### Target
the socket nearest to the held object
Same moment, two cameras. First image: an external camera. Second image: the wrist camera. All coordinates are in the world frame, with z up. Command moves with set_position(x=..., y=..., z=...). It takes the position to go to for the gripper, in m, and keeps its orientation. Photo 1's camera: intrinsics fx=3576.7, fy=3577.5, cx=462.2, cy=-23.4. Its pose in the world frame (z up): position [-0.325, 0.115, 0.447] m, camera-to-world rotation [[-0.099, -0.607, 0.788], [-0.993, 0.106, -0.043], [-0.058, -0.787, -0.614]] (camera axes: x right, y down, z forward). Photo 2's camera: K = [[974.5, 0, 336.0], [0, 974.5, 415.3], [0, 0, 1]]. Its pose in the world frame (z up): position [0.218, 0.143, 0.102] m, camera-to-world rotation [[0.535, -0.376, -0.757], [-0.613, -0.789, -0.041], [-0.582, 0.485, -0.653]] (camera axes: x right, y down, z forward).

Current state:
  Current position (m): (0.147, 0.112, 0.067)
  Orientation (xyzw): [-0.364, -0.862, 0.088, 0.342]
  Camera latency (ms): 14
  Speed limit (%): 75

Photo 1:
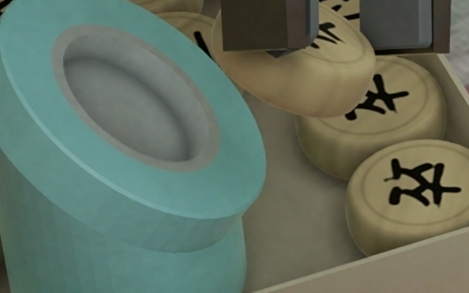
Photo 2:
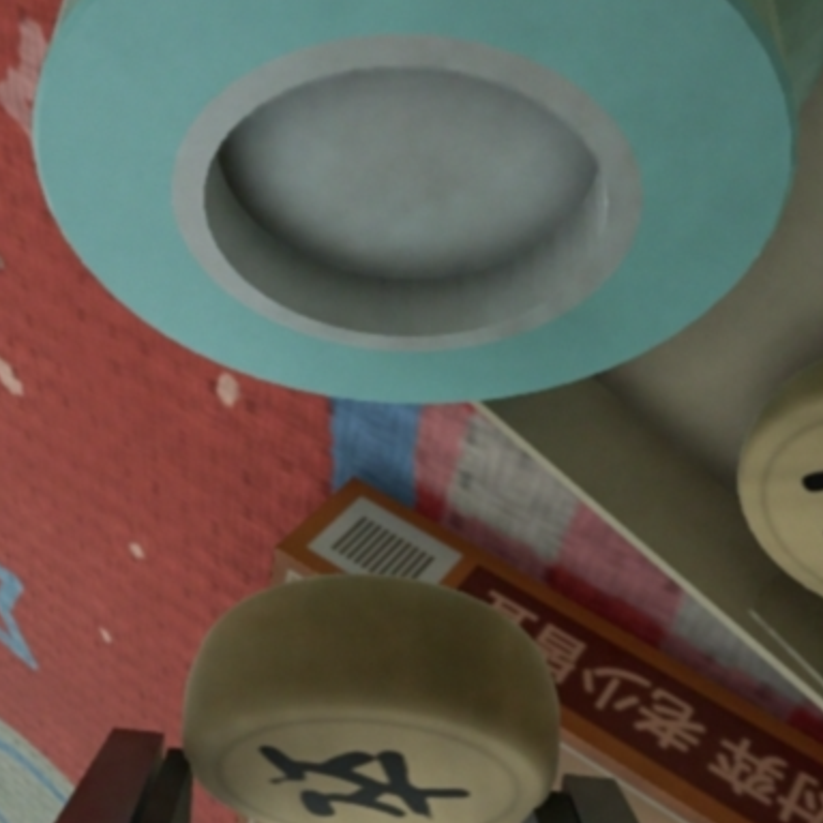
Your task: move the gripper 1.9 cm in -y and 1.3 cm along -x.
set_position(x=0.134, y=0.093, z=0.067)

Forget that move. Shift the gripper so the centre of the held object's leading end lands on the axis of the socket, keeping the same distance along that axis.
set_position(x=0.164, y=0.121, z=0.074)
